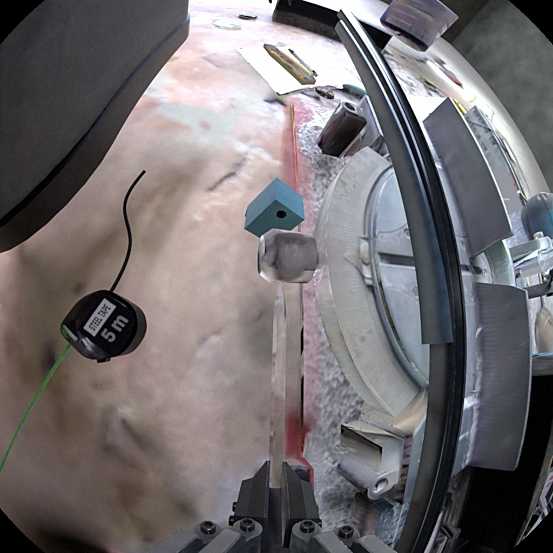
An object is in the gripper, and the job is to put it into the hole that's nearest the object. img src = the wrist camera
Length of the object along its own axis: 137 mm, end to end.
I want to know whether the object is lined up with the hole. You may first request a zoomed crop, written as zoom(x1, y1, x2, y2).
zoom(190, 180, 360, 350)
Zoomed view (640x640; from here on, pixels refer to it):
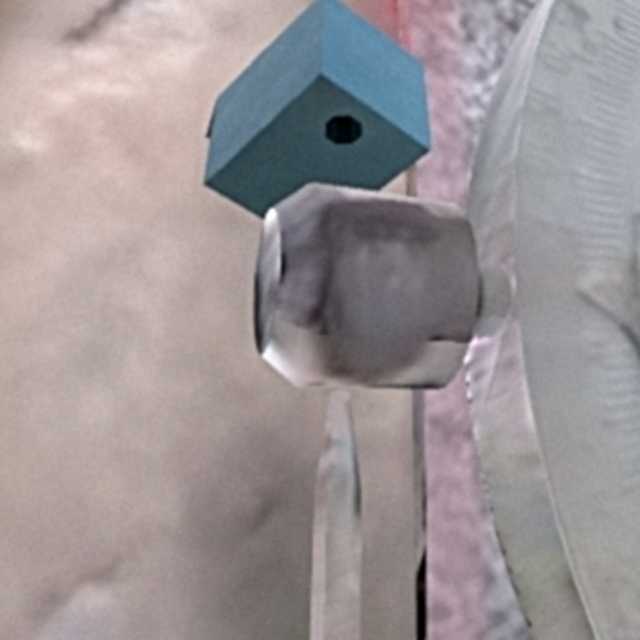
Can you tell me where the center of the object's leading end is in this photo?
(340, 394)
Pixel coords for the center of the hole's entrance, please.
(343, 130)
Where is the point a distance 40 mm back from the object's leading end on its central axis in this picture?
(336, 590)
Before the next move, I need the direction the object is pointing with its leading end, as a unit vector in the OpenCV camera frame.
[0.02, -0.84, 0.54]
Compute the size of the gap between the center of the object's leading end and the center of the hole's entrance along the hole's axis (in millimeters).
71.7 mm
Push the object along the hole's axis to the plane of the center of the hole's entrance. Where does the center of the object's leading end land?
(342, 150)
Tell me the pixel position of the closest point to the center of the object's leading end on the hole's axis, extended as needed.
(341, 375)
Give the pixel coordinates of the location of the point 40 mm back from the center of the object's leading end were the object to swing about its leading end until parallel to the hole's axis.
(338, 585)
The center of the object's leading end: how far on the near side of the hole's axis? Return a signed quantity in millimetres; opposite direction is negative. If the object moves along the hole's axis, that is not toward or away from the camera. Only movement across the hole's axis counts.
-6.5
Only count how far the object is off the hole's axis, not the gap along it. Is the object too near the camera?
No
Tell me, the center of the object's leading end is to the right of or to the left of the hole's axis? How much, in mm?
left, 0.1 mm
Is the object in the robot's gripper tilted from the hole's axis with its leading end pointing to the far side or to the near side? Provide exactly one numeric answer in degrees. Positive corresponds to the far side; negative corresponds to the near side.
-3
